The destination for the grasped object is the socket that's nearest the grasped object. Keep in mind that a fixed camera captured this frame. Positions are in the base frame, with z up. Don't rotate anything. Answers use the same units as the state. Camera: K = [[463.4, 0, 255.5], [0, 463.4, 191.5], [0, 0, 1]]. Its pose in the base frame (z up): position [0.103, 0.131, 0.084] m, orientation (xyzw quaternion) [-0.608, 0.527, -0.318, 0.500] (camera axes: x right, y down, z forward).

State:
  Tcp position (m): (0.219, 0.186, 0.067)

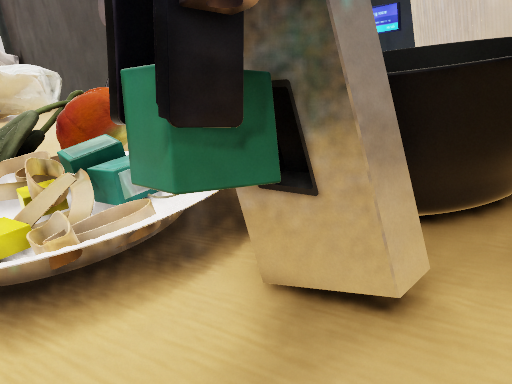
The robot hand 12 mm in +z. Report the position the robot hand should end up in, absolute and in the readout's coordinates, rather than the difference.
(0.219, 0.186, 0.079)
